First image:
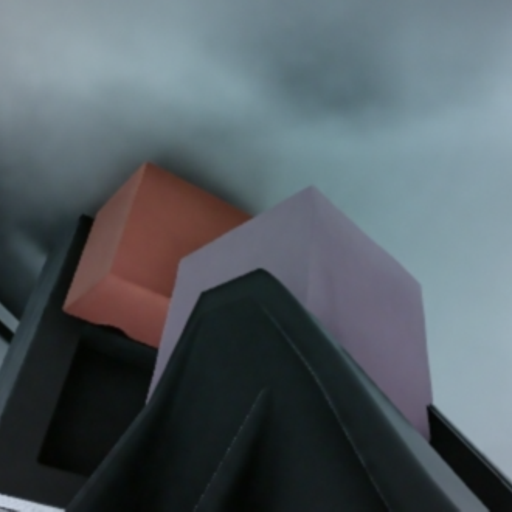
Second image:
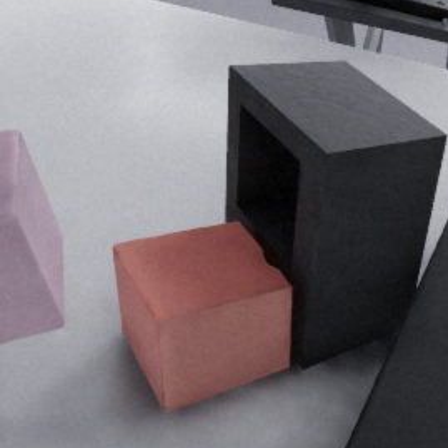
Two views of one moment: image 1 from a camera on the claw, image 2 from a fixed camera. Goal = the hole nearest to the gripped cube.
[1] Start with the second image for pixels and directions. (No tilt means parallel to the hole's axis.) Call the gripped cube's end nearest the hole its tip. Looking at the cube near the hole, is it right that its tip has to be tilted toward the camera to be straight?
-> No
